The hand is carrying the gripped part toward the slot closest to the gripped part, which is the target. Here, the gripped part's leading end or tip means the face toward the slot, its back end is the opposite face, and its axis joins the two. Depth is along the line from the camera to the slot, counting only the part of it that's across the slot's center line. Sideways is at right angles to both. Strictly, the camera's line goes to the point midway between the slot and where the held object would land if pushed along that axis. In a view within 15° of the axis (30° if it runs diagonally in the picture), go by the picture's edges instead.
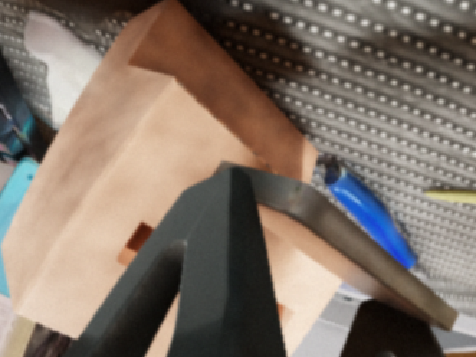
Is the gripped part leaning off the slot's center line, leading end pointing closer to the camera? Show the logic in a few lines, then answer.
Leading end at [298, 238]
30 mm back along its center line: [402, 280]
If it were straight, that would be at [401, 301]
The difference has a component of 9.7 px closer to the camera
At about 2.77 px/mm, that's 9.7 / 2.77 = 3.5 mm
Its back end leans asin(3.5 / 30) = 7° that way, so its leading end points farther from the camera
=> no

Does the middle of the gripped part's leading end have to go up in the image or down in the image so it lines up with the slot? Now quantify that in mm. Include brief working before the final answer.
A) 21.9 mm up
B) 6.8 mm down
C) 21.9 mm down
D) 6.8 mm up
Leading end at [298, 238], slot at [219, 292]
Gap along the axis ≈ 17.8 mm
Pushed straight in, it lands at [253, 210]
Its miss has a component of 85.5 px up in the image
Scale that way ≈ 3.91 px/mm
Offset = 85.5 / 3.91 = 21.9 mm
=> C

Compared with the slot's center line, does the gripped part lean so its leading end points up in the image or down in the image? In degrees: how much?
5 degrees down

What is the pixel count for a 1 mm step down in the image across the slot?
3.8

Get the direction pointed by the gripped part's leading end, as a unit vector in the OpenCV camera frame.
[-0.63, -0.15, 0.76]

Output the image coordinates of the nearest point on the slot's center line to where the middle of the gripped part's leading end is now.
[257, 328]

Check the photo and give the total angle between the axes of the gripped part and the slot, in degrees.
9
